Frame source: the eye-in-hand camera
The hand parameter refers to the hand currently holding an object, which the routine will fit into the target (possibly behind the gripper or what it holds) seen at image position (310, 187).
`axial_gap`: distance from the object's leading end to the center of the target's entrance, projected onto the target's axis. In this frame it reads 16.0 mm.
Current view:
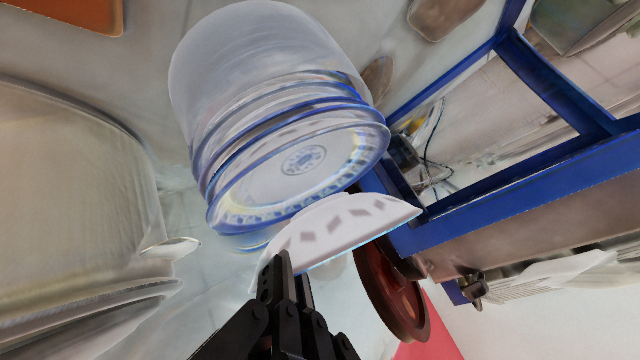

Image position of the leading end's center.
[319, 207]
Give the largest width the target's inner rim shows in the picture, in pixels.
188 px
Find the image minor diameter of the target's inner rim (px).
61 px
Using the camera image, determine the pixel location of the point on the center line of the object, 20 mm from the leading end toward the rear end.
[327, 224]
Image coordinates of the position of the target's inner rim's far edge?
[317, 203]
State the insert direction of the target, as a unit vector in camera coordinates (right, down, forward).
[-0.44, -0.84, 0.31]
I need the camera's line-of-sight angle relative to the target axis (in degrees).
73 degrees
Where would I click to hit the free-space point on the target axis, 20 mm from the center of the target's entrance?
[319, 205]
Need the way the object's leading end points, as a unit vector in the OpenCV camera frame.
[-0.42, -0.85, 0.32]
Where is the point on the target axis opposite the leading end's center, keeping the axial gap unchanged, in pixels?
[317, 202]
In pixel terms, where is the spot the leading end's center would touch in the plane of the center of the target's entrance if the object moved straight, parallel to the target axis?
[313, 195]
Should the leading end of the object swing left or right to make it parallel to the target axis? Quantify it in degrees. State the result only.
left, 1 degree
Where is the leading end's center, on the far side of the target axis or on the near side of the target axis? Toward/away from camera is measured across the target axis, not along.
far side
